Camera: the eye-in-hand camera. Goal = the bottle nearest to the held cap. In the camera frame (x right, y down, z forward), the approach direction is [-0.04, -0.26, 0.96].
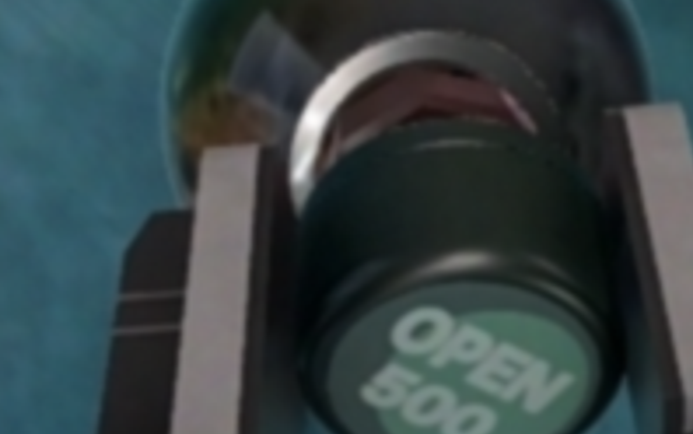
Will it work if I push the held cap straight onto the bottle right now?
No. Swing the held cap's tail end 27° toward the top of the picture, pivoting on its leading end. Then push it straight on.

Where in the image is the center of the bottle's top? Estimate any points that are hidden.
(440, 210)

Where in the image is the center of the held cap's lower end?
(451, 237)

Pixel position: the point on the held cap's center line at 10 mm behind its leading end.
(457, 310)

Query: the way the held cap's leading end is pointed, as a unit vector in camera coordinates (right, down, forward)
[-0.02, -0.68, 0.74]

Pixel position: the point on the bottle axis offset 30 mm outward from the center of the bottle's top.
(465, 293)

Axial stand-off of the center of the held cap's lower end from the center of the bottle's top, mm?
Unclear from nearly end-on: roughly 2 to 20 mm. A side view would settle it.

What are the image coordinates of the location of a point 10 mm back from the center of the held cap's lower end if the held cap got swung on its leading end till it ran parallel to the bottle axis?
(460, 265)

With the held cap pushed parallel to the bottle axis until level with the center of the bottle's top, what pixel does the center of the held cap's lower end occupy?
(443, 212)
